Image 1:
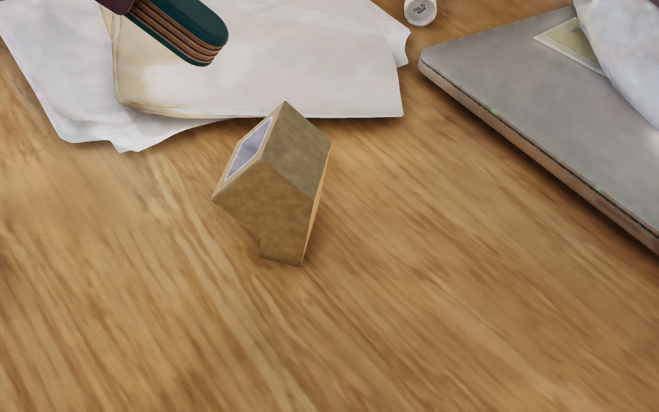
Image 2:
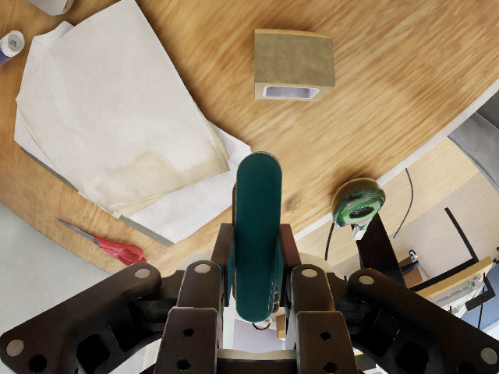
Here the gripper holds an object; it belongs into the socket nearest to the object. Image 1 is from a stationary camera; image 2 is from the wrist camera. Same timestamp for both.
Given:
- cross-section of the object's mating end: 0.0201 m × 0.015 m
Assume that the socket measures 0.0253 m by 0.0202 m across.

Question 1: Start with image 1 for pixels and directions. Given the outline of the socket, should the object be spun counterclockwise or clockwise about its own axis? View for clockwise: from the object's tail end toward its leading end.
clockwise
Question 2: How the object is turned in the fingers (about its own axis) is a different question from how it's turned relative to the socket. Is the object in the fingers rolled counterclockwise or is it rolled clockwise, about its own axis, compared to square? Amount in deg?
counterclockwise, 5°
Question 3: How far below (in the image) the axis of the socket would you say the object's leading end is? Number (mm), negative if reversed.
-21.2
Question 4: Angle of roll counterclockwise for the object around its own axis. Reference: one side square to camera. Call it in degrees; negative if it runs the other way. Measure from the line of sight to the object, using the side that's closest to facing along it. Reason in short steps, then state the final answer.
Across its leading end, its midline runs from [209, 64] to [230, 38]
Square to the camera, that would run from [208, 67] to [231, 36]
So it's rolled about 30° clockwise
Final answer: -30
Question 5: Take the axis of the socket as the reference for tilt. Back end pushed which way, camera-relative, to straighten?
Toward the camera.
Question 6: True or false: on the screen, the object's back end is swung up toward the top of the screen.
False
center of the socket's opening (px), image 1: [249, 147]
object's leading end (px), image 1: [220, 51]
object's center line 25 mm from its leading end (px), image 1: [164, 9]
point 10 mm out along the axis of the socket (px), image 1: [229, 131]
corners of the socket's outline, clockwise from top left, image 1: [243, 141], [272, 115], [256, 154], [225, 179]
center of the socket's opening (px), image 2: [290, 92]
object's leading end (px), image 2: [260, 151]
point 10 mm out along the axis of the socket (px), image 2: [290, 111]
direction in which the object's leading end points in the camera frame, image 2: [0.01, -0.98, -0.19]
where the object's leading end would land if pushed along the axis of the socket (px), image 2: [261, 83]
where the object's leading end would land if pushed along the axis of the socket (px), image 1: [282, 105]
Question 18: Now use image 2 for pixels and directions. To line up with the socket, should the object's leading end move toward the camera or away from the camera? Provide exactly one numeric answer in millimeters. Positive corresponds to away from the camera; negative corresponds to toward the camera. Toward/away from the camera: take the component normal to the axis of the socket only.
16.3
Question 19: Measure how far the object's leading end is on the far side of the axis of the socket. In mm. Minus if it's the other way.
-16.3
